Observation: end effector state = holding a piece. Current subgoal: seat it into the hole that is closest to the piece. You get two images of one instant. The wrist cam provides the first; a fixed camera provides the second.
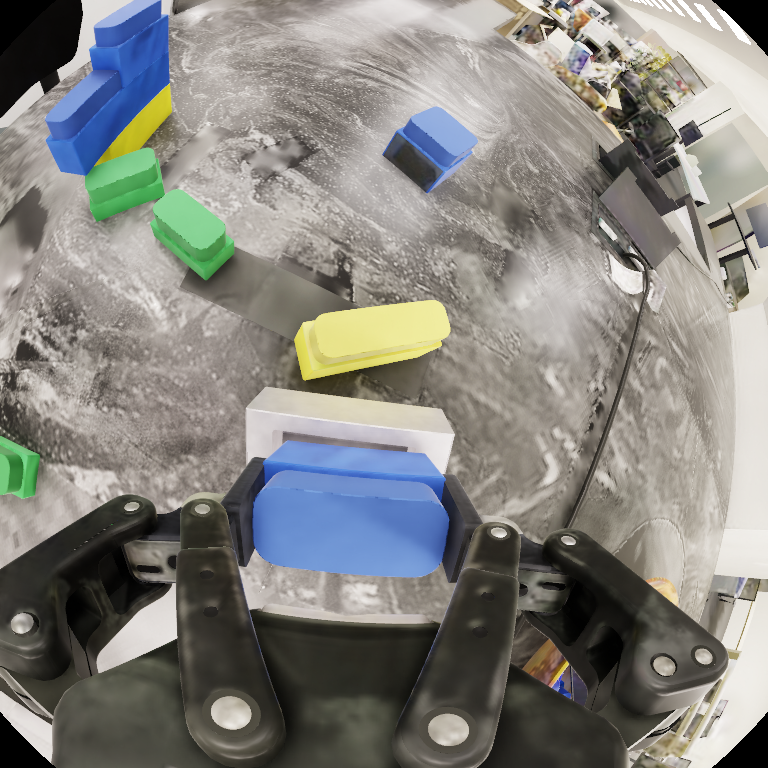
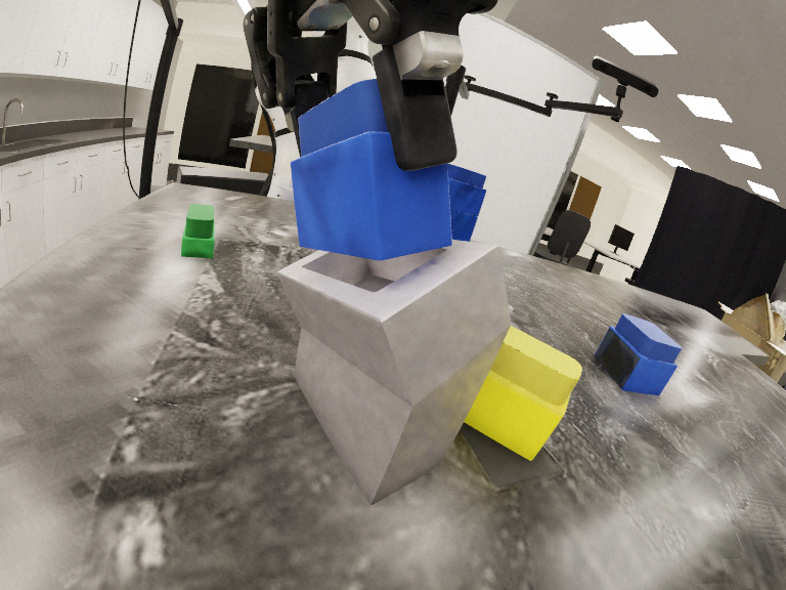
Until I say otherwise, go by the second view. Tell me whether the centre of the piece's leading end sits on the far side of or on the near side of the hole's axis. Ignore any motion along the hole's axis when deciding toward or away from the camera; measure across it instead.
Near side
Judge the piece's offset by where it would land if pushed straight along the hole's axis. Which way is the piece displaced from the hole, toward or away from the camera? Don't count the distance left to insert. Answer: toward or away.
toward
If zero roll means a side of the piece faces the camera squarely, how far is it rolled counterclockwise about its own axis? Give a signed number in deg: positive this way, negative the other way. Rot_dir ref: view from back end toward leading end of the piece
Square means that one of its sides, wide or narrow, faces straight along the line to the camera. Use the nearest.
32
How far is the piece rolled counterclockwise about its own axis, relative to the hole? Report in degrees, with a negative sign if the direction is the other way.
2
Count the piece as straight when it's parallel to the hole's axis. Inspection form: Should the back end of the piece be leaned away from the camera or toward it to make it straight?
The back end should be leaned 7° toward the camera.
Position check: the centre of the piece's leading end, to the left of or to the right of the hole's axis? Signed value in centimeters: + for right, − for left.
0.3
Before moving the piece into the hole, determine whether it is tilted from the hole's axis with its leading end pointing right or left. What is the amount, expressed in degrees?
14° left
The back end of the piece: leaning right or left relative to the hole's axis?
Right
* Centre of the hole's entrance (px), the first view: (340, 471)
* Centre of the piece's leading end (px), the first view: (353, 481)
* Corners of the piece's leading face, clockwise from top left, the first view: (285, 439), (426, 453), (418, 517), (282, 505)
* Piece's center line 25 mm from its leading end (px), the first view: (351, 501)
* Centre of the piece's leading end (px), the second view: (366, 245)
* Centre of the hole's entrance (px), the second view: (364, 258)
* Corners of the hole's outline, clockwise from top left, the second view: (300, 266), (358, 237), (448, 249), (374, 293)
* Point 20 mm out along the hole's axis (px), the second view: (348, 212)
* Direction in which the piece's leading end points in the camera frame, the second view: [0.08, 0.96, 0.28]
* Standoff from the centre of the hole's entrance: 0.7 cm
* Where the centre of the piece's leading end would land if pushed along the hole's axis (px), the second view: (371, 260)
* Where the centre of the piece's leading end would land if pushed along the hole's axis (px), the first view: (353, 473)
